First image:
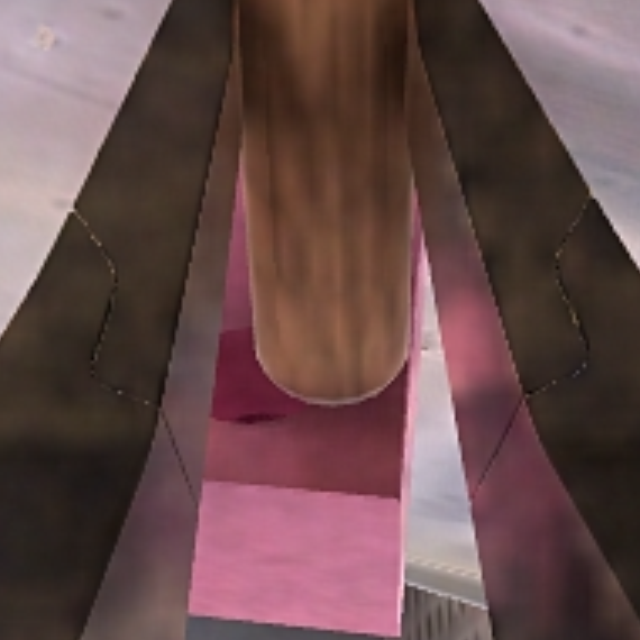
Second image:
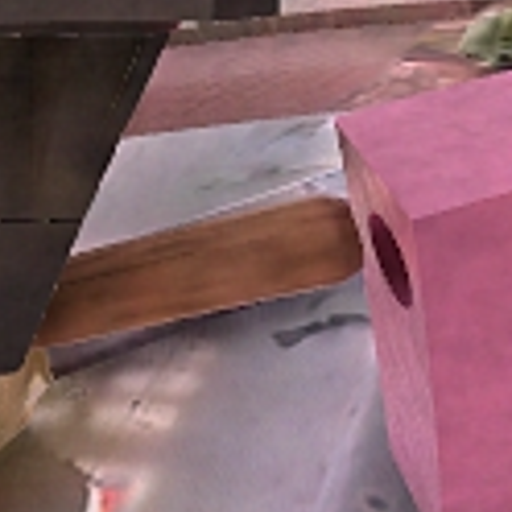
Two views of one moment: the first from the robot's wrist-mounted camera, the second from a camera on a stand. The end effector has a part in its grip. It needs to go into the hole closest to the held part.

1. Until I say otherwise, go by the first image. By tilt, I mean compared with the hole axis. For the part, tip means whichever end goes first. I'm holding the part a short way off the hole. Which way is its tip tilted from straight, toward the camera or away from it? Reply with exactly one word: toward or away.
away
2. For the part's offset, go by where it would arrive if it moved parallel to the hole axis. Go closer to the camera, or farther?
Farther.
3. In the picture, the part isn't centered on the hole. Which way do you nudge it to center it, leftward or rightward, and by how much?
Leftward, 12 mm
